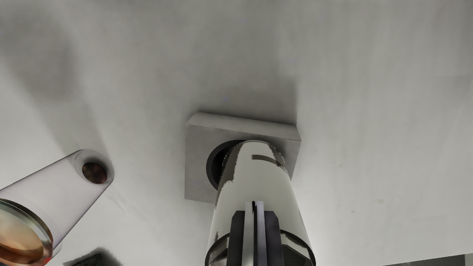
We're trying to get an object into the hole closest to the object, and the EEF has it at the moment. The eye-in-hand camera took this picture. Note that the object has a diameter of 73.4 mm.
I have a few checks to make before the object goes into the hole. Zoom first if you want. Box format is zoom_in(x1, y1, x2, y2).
zoom_in(170, 80, 340, 250)
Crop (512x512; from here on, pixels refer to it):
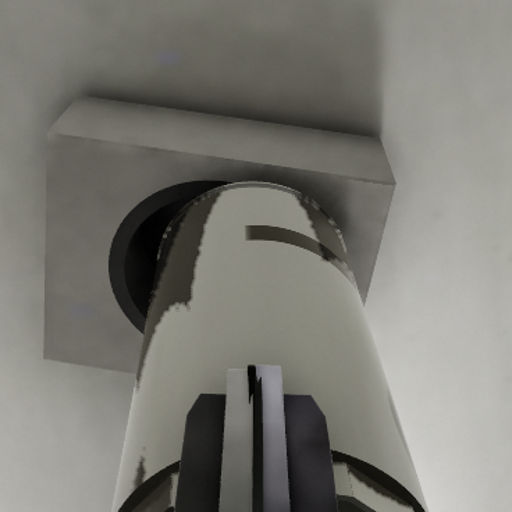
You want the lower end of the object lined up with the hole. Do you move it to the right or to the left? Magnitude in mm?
left, 14.6 mm
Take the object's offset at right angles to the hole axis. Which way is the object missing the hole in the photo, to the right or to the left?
It's missing it to the right.
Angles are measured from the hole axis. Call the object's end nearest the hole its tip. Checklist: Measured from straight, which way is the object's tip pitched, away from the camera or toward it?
The tip is pitched 2° away from the camera.
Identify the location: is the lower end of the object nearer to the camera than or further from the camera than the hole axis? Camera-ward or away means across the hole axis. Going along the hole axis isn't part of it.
nearer
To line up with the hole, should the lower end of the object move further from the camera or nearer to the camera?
further
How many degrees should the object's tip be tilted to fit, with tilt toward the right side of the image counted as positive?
4°
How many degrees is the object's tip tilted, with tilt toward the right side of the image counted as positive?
-4°
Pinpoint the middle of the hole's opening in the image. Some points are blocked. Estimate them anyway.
[213, 277]
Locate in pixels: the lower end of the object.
[251, 267]
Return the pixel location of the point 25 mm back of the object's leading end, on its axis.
[253, 305]
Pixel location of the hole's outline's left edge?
[124, 264]
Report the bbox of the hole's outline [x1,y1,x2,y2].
[124, 195, 305, 350]
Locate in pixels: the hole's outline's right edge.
[304, 289]
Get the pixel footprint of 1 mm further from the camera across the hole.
2.0
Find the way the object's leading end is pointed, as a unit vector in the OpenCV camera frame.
[0.04, -0.38, 0.92]
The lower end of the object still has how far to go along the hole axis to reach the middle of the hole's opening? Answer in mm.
11.5 mm
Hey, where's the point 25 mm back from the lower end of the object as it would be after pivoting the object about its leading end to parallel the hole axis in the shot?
[248, 306]
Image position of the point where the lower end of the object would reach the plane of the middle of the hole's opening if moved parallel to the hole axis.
[252, 252]
